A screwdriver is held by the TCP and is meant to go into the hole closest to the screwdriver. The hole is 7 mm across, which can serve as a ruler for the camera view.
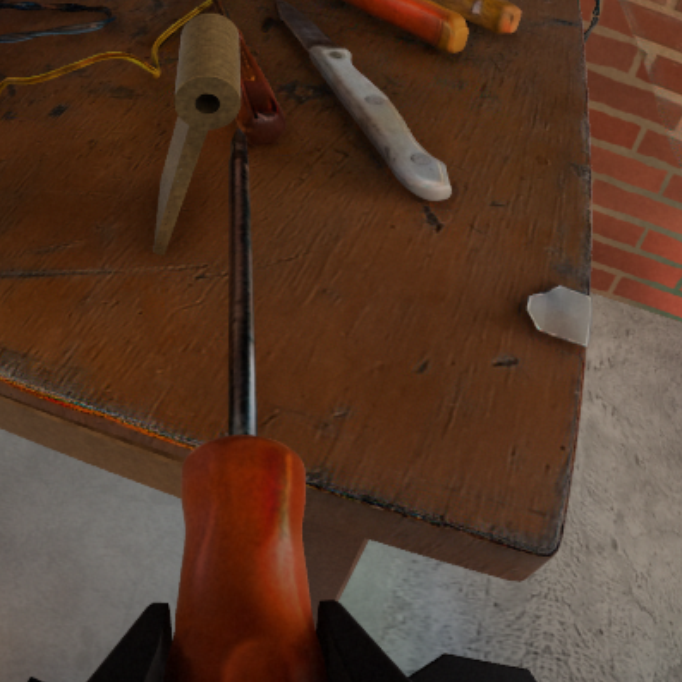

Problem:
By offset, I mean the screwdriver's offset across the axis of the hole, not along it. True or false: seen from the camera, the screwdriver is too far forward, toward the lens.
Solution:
False

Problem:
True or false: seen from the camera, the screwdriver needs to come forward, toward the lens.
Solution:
True

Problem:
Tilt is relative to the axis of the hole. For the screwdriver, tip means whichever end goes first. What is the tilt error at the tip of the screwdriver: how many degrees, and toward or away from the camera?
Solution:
4° away from the camera

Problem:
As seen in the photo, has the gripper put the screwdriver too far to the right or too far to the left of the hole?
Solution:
It has put it too far to the right.

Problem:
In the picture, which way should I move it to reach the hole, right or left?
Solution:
left

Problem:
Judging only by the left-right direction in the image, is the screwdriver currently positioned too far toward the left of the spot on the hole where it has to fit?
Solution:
No

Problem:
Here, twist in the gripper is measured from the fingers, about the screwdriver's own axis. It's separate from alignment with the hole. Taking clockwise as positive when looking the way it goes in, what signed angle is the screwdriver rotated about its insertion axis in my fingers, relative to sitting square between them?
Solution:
23°
